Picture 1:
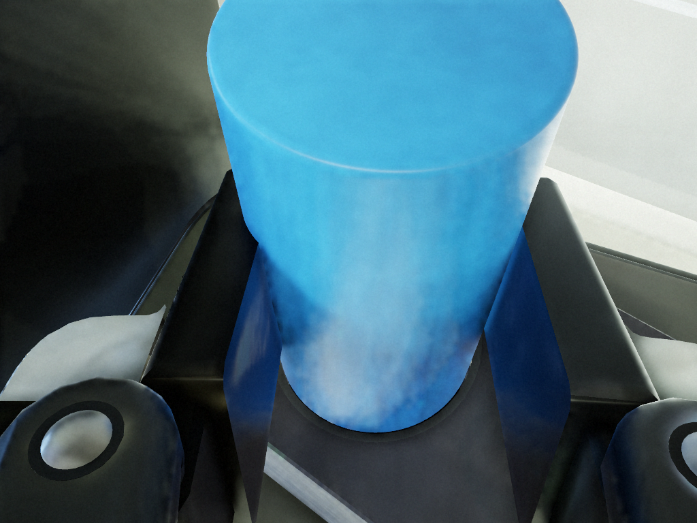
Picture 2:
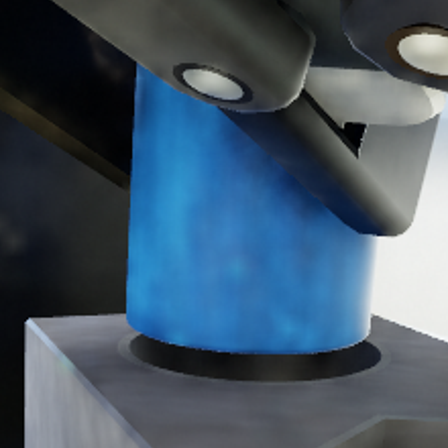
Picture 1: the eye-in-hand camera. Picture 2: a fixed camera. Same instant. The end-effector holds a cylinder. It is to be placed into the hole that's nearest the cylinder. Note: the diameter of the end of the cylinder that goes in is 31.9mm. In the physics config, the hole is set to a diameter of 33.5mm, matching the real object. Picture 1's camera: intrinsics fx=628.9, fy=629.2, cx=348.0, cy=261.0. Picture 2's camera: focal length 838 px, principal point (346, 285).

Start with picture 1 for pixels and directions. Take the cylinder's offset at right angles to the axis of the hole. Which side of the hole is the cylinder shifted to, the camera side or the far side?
The camera side, 2.0 mm.
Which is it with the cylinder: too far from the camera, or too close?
Too close to the camera, 2.0 mm.
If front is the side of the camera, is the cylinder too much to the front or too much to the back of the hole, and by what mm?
Too much to the front, 2.0 mm.
